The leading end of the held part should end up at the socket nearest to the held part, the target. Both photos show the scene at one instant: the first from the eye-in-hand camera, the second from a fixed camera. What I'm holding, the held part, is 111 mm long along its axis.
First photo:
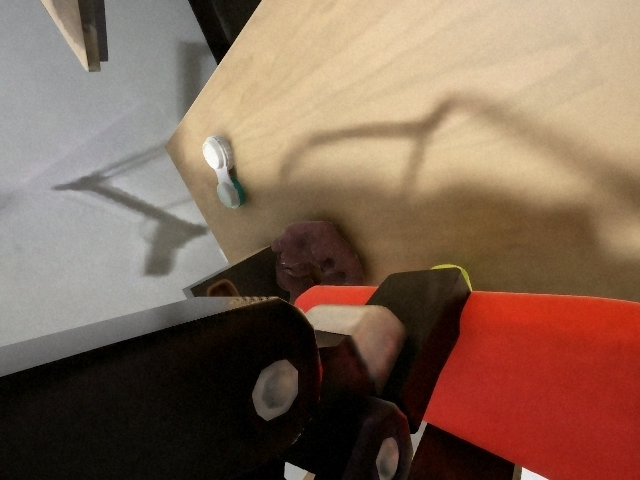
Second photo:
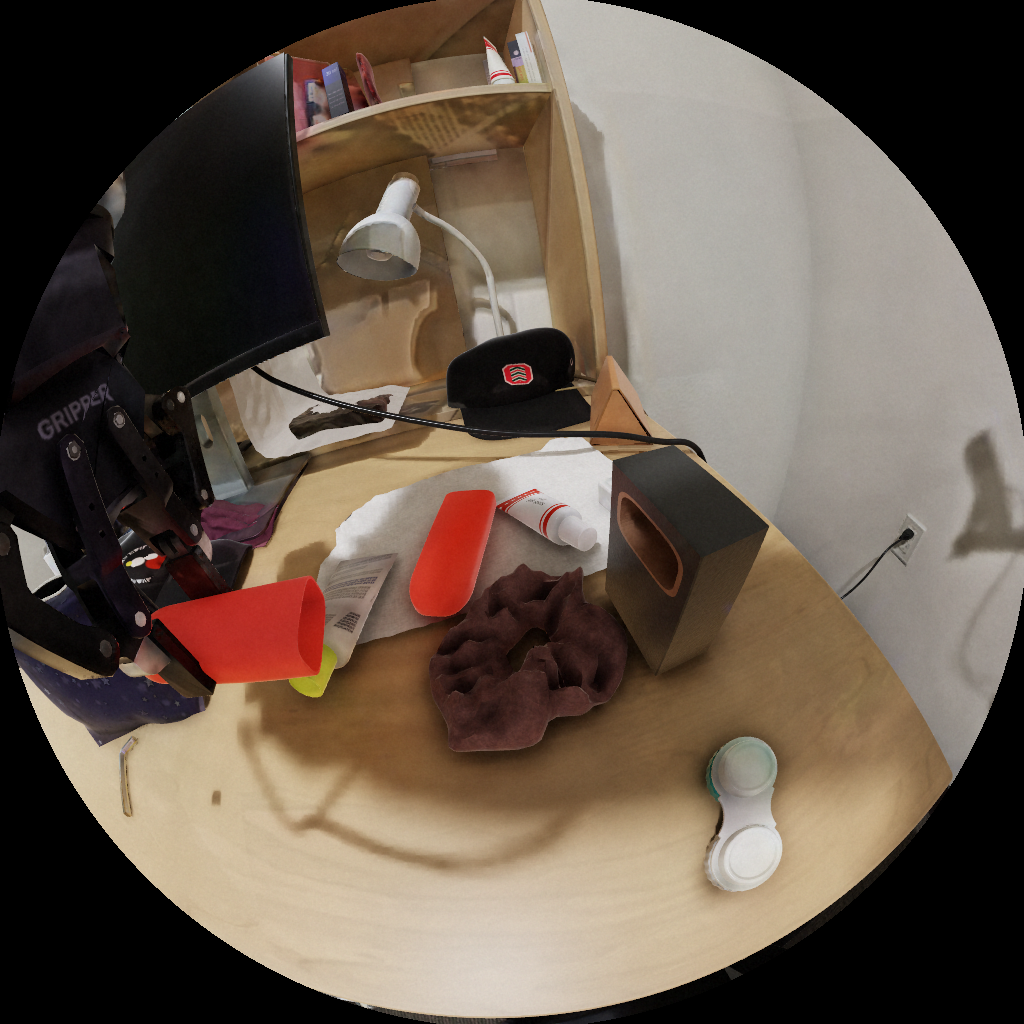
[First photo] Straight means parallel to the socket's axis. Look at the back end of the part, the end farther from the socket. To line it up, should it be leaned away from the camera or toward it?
Away
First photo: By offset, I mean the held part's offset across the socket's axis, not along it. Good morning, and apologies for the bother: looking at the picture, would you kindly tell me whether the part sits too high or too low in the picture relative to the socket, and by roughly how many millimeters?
Too low, by 6 mm
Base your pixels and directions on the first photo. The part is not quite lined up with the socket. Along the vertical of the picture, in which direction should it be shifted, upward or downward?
Upward
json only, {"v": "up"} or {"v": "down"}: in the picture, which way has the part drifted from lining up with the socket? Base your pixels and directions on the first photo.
{"v": "down"}
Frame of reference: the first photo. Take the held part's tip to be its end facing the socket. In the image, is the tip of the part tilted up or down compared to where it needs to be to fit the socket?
up
